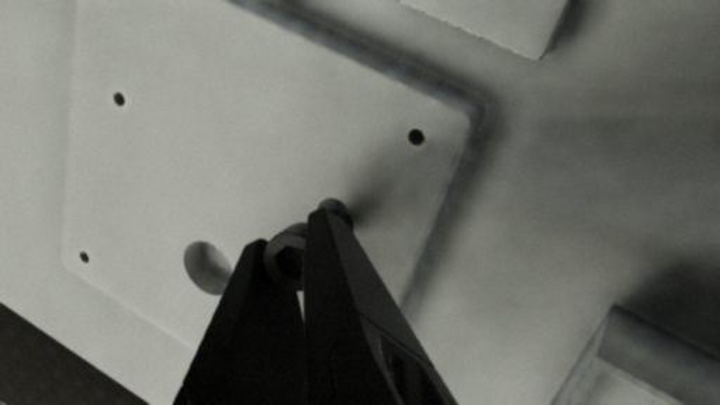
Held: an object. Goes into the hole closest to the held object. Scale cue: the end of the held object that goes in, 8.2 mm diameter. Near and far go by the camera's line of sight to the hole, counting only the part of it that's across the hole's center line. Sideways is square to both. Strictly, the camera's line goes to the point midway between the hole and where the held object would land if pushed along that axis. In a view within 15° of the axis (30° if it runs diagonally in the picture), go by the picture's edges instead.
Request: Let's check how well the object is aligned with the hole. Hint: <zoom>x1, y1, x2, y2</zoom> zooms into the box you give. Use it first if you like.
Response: <zoom>240, 160, 400, 320</zoom>
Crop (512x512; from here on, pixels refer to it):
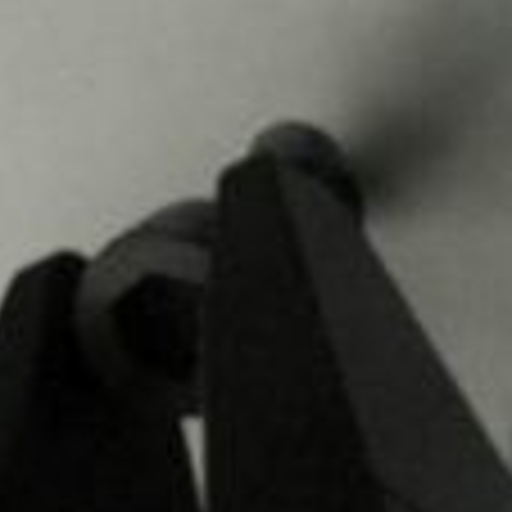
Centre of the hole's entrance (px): (300,175)
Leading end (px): (313,208)
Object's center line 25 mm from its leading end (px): (182,312)
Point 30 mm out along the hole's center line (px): (81,352)
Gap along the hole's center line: 3 mm
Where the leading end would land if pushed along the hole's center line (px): (334,191)
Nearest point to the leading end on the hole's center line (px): (278,192)
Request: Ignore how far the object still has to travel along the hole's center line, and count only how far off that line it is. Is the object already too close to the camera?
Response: Yes
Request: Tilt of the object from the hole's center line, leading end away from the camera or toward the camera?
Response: Away
